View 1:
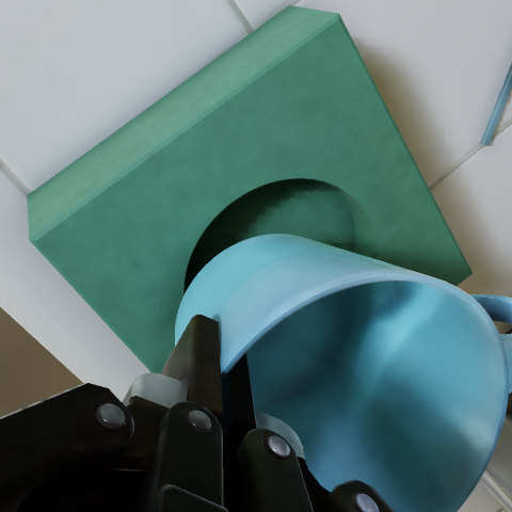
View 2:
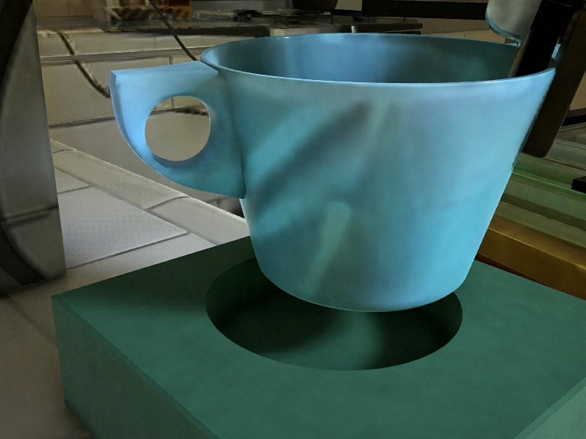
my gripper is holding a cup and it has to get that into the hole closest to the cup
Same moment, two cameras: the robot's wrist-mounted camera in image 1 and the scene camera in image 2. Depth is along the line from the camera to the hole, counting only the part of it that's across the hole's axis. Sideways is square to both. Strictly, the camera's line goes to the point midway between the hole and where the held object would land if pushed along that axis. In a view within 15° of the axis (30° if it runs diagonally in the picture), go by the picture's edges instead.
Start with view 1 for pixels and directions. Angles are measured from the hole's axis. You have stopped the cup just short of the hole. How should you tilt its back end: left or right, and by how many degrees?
Left, 2.0°
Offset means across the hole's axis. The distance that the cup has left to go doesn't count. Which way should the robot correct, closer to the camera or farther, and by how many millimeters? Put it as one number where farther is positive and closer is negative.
-2.7 mm
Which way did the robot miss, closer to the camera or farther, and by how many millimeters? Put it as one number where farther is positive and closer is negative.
+2.7 mm
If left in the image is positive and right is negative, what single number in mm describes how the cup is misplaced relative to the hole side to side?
+15.5 mm
